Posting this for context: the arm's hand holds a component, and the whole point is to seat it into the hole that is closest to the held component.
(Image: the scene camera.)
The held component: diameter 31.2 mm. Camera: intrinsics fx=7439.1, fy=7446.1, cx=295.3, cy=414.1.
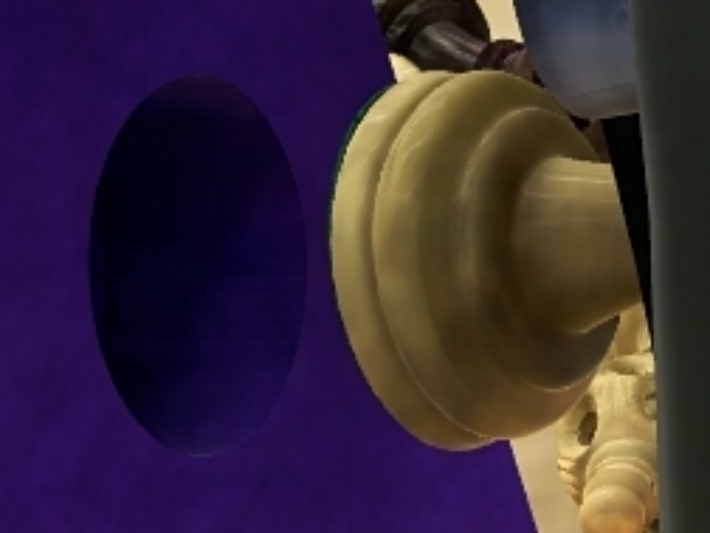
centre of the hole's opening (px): (200, 264)
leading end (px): (433, 261)
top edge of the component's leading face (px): (415, 71)
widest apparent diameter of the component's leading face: 378 px
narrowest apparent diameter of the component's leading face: 211 px
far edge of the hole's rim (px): (307, 262)
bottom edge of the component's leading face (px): (451, 452)
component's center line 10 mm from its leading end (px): (534, 248)
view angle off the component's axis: 56°
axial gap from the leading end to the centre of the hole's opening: 23 mm
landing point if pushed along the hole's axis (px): (200, 267)
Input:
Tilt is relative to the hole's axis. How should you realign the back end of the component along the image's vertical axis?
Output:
Tilt it down
